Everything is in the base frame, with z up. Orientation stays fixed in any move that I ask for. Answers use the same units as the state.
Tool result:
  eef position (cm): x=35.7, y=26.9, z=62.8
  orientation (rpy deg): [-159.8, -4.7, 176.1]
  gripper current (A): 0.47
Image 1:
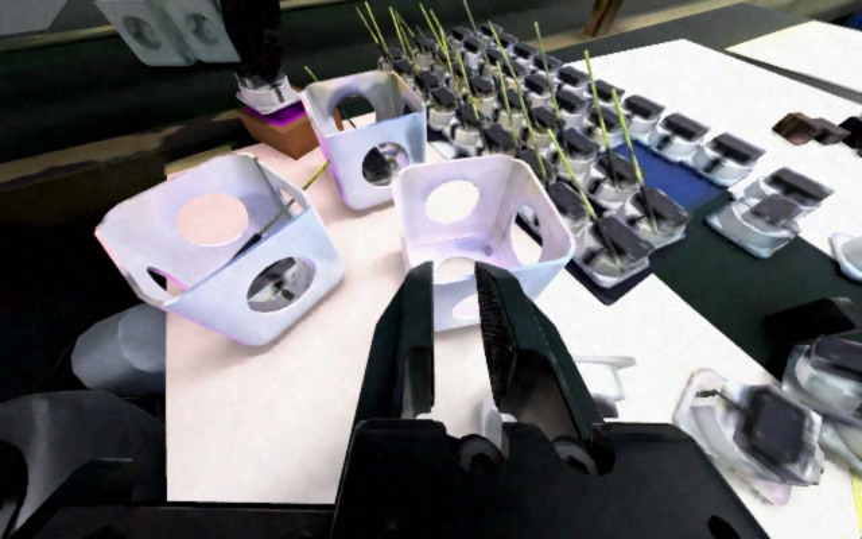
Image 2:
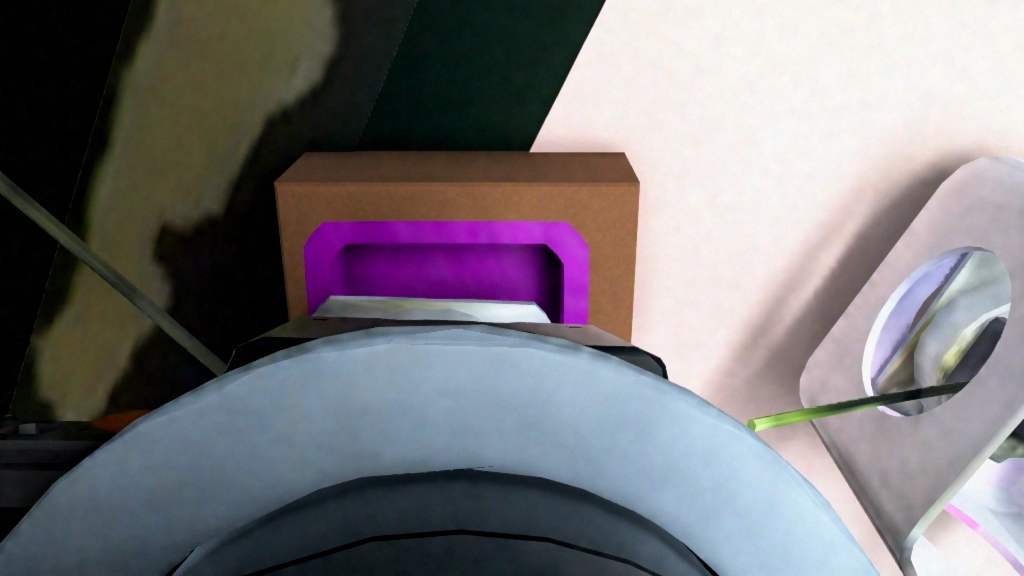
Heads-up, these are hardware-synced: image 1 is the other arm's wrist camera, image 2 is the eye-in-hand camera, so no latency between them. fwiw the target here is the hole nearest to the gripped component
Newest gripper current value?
0.47 A

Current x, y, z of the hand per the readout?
x=35.7, y=26.9, z=62.8

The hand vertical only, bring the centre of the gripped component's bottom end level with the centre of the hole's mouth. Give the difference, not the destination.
x=0.0, y=0.0, z=-1.0

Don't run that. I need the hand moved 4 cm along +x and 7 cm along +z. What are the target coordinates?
x=39.7, y=26.9, z=69.8
